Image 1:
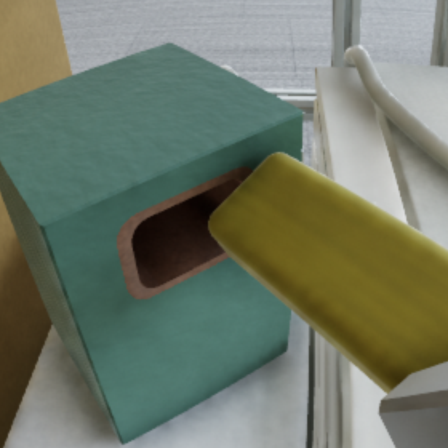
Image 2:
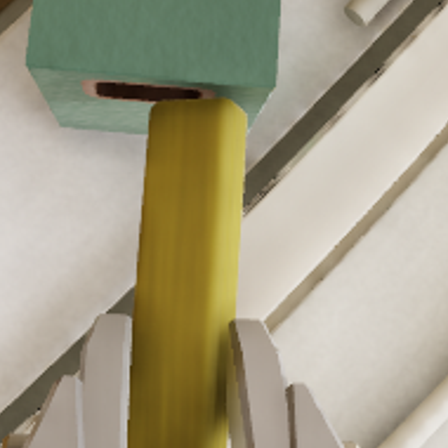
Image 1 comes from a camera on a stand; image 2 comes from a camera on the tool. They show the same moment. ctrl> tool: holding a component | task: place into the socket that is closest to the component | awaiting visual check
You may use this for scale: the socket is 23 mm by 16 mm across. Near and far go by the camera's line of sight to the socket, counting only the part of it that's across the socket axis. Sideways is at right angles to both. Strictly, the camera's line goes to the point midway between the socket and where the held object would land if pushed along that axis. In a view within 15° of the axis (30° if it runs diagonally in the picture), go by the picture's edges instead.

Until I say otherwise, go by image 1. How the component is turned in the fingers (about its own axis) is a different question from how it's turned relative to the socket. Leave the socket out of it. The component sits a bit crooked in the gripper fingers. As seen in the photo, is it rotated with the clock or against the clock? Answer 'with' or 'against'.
against
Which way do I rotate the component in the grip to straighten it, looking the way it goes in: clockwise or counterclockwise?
clockwise
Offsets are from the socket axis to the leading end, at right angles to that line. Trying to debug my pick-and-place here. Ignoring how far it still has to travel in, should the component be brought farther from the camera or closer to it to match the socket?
Closer
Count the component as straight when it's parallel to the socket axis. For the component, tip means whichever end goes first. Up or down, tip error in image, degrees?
Down 3°
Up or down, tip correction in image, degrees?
Up 3°
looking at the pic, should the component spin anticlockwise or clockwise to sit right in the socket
clockwise
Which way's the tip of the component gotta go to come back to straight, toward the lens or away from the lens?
Toward
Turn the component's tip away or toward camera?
toward
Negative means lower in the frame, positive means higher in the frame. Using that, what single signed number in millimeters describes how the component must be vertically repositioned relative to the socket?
-11 mm
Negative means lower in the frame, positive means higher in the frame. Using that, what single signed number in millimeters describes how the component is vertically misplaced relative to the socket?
+11 mm
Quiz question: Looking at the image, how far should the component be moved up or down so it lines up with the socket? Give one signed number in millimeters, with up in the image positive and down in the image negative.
-11 mm
